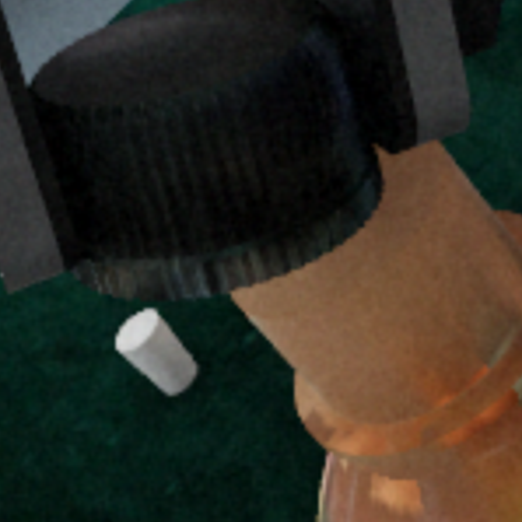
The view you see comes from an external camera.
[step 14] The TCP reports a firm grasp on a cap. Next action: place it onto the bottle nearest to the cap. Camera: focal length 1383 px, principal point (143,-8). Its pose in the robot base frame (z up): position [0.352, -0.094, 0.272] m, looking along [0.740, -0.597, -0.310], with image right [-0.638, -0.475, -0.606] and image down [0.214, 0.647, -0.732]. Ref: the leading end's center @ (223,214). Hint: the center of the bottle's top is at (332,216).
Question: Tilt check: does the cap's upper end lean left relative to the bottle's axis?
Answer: no

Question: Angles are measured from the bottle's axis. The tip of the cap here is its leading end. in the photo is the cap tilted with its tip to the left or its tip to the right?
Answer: left

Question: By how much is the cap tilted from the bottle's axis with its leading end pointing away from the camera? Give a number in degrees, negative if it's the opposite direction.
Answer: -1

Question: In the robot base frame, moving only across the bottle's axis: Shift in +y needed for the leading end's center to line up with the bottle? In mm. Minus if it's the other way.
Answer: -7.5

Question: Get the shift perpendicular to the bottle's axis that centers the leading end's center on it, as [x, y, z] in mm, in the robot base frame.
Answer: [-2.9, -7.5, 0.0]

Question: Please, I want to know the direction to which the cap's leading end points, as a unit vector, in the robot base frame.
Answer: [0.23, 0.33, -0.92]

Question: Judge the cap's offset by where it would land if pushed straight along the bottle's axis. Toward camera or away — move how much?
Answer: 2.2 mm away from the camera.

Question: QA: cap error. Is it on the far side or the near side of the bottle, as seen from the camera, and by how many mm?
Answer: Near side, 2.2 mm

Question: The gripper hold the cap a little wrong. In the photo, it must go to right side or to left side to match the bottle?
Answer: Right side

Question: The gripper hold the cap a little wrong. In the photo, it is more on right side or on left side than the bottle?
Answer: Left side

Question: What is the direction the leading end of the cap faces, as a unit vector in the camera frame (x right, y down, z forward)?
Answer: [0.26, 0.93, 0.26]

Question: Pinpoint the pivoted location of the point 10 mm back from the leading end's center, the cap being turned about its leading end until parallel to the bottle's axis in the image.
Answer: (157,138)

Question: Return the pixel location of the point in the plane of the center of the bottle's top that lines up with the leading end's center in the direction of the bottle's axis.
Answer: (277,278)

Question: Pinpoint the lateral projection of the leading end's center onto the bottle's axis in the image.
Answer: (279,152)
